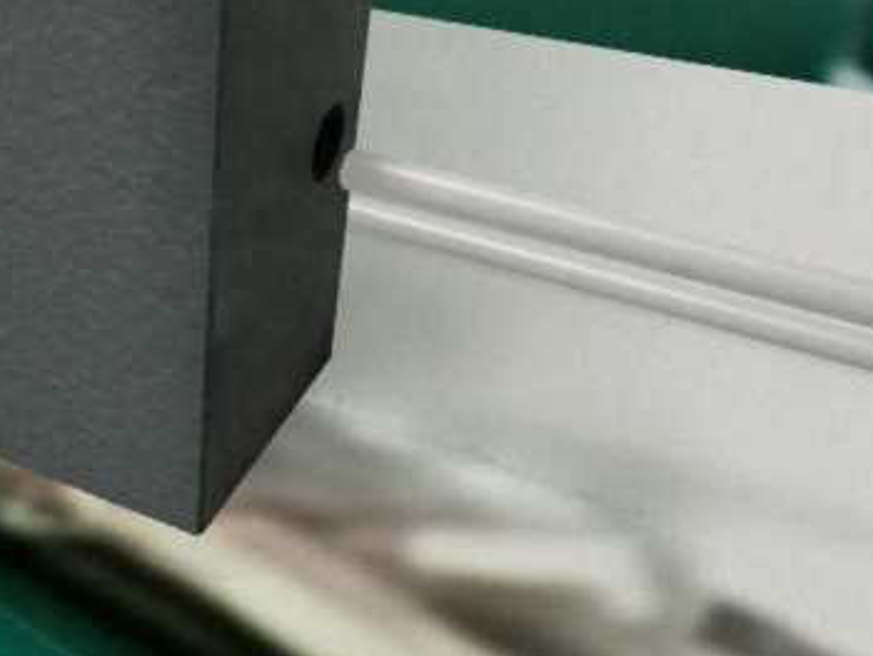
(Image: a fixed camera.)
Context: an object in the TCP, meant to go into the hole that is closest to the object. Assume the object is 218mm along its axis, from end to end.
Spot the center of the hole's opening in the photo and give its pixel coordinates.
(328, 143)

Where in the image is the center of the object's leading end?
(344, 167)

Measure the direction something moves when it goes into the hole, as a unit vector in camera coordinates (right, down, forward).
[-0.89, -0.29, 0.36]

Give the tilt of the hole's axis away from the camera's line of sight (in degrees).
72

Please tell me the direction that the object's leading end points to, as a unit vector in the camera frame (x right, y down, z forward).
[-0.92, -0.28, 0.28]

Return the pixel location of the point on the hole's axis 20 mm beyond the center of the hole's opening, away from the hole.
(501, 188)

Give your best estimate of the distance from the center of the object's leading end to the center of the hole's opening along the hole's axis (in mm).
3.2

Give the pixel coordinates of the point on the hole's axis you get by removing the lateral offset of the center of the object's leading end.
(355, 150)

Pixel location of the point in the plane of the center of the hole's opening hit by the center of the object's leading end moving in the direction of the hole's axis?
(317, 160)

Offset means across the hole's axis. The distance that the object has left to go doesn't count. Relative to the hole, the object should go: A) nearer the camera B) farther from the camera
B

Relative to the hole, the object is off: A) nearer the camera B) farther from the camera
A

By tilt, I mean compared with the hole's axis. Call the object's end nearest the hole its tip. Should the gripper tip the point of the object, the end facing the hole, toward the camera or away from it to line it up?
Away from it

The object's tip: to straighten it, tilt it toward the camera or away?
Away, by 5°.

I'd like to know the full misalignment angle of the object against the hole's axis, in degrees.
5

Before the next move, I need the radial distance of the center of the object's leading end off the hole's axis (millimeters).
3.2
